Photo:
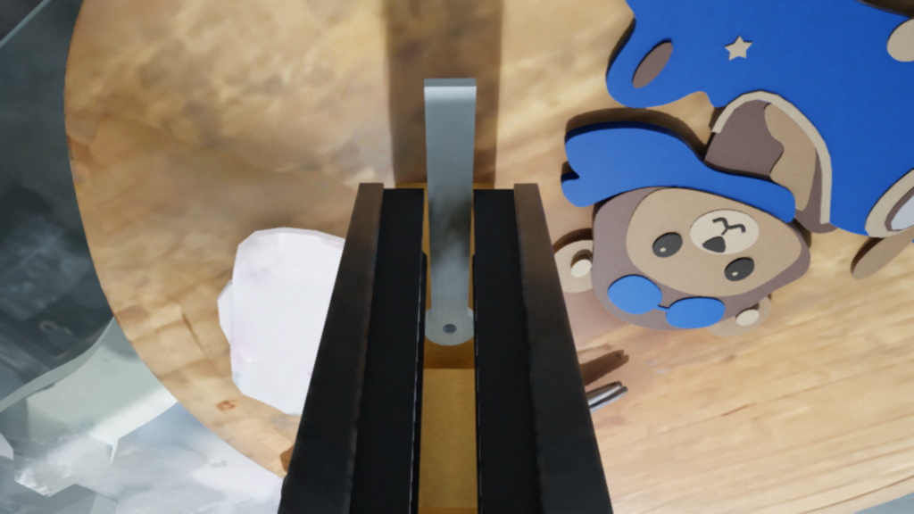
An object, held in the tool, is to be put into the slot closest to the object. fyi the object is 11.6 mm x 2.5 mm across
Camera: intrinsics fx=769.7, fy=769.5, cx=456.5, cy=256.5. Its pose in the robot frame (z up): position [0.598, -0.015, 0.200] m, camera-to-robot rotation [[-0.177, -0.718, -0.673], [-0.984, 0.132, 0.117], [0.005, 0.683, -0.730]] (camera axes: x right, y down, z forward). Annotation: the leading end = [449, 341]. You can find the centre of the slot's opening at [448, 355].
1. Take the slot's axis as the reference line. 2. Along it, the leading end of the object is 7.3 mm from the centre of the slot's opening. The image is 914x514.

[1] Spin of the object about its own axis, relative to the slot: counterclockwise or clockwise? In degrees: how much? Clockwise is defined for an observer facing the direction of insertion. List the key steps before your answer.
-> Across its leading end, its midline runs from [432, 341] to [466, 340]
Matched to the slot, that would run from [432, 341] to [466, 341]
So it's rolled about 2° counterclockwise
Answer: 2° counterclockwise

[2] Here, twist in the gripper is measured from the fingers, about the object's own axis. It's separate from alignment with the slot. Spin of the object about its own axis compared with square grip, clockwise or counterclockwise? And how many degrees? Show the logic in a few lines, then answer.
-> Across its leading end, its midline runs from [432, 341] to [466, 340]
Square in the fingers, that would run from [432, 341] to [466, 341]
So it's rolled about 2° counterclockwise
Answer: 2° counterclockwise

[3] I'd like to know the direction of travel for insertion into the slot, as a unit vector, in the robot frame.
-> [-0.98, 0.19, 0.00]

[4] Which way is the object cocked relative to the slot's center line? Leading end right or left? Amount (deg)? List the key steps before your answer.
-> Leading end at [449, 341]
50 mm back along its center line: [450, 162]
If it were straight, that would be at [450, 157]
The difference has a component of 0.4 px left
At about 5.62 px/mm, that's 0.4 / 5.62 = 0.1 mm
Its tail end leans asin(0.1 / 50) = 0° that way
Answer: 0°

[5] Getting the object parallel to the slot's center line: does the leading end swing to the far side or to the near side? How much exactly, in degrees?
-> 1° to the near side

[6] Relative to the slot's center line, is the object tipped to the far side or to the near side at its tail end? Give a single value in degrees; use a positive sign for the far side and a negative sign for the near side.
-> -1

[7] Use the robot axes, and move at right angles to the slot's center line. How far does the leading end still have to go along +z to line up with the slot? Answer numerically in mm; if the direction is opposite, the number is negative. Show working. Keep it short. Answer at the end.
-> Move right ≈ -0.3 mm, along [-0.19, -0.98, 0.00]
Move to the far side ≈ 2.0 mm, along [0.00, 0.00, -1.00]
z: -0.3 × 0.0 + 2.0 × -1.0 = -2.0 mm
Answer: -2.0

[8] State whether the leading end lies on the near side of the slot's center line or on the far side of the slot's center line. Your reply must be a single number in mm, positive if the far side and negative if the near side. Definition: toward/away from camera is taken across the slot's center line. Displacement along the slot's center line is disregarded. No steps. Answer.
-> -2.0

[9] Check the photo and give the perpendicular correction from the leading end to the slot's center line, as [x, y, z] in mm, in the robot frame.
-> [0.1, 0.3, -2.0]

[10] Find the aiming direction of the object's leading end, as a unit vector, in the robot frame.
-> [-0.98, 0.19, -0.03]
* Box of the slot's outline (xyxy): [410, 341, 485, 369]
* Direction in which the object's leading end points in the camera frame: [-0.01, 0.71, 0.70]
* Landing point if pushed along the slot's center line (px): [449, 362]
